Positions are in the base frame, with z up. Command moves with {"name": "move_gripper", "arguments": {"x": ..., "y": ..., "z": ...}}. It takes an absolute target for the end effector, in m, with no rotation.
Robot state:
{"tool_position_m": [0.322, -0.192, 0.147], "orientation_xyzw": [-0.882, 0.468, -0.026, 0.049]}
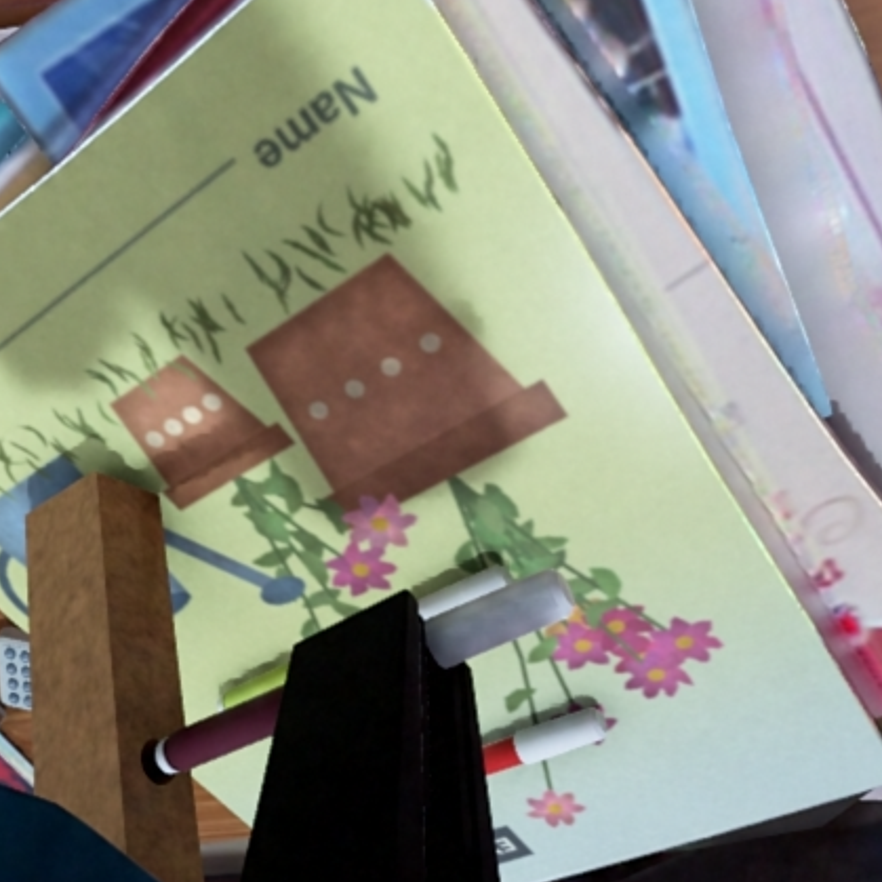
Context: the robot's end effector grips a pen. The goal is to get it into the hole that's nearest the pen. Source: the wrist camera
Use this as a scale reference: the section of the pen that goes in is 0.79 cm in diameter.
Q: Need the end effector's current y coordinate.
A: -0.192
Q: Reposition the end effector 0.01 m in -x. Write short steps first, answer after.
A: Now at [0.322, -0.192, 0.147]
Move by [-0.010, 0.000, 0.000]
x: 0.322 - 0.010 = 0.312
y: -0.192 + 0.000 = -0.192
z: 0.147 + 0.000 = 0.147
Final answer: {"name": "move_gripper", "arguments": {"x": 0.312, "y": -0.192, "z": 0.147}}
